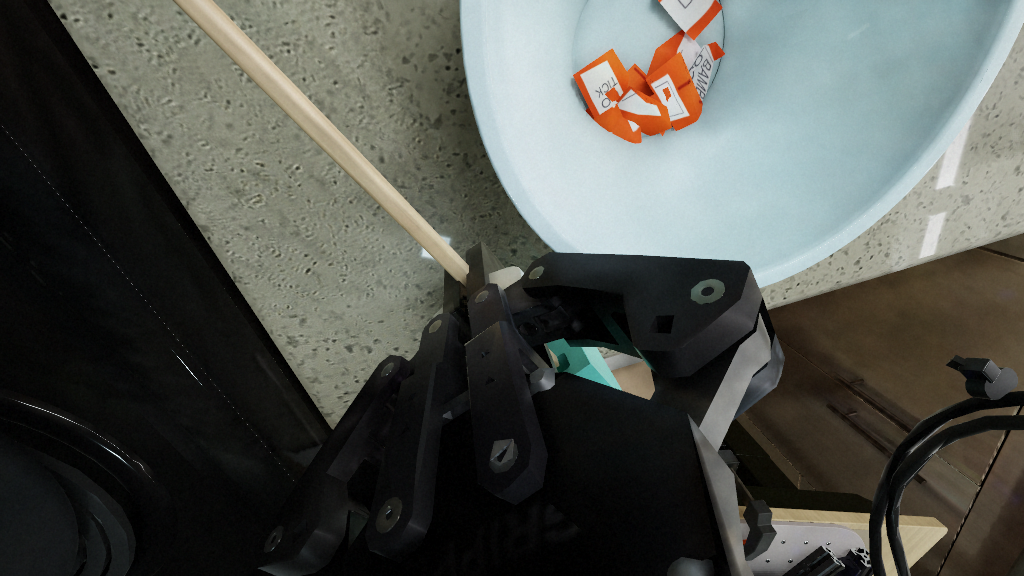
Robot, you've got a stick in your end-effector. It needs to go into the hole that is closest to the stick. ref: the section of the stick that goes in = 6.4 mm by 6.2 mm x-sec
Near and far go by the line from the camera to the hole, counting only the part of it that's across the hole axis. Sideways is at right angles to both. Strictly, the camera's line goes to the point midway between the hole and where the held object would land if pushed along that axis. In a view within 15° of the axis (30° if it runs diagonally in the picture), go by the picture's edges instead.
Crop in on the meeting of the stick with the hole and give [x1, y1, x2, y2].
[490, 320, 590, 420]
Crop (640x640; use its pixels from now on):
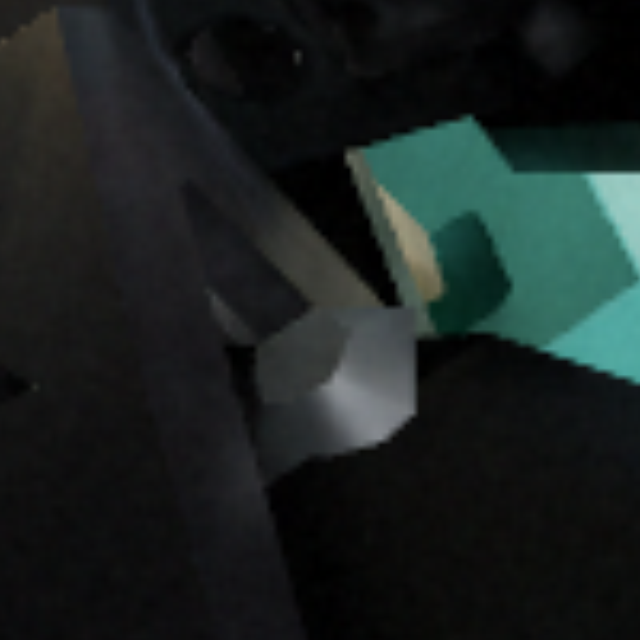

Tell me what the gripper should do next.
Swing the stick's rear end 6° to the far side, pivoting on its leading end. Roll it 6° counterclockwise, as seen from its rear end. Move the stick 2.1 mm to the near side. Then guide it straight in.

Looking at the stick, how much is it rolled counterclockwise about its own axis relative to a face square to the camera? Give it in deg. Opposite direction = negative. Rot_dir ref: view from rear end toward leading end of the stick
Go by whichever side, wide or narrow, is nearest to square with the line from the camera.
-21
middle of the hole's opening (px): (434, 291)
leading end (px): (402, 284)
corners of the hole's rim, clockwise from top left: (357, 288), (474, 203), (517, 295), (392, 384)
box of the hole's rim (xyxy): [357, 203, 517, 384]
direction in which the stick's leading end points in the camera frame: [0.57, 0.63, 0.53]
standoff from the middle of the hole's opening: 0.8 mm
